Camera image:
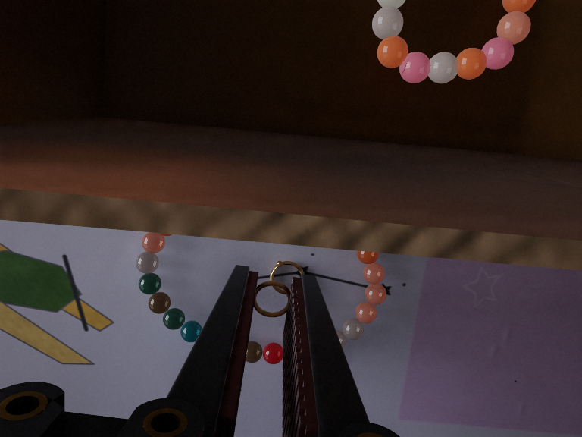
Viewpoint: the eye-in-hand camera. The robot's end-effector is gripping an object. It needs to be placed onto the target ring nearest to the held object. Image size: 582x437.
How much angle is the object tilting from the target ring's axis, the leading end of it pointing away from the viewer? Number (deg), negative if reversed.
-7
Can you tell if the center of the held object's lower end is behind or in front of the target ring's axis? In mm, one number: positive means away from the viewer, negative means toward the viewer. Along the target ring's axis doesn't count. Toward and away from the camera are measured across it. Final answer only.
0.0
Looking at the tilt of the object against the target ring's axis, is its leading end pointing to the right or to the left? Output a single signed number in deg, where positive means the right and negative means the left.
0
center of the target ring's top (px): [286, 277]
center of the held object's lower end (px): [273, 297]
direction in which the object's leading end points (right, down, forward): [0.00, -0.33, 0.94]
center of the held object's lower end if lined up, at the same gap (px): [287, 297]
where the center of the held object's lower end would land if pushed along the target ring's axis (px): [274, 277]
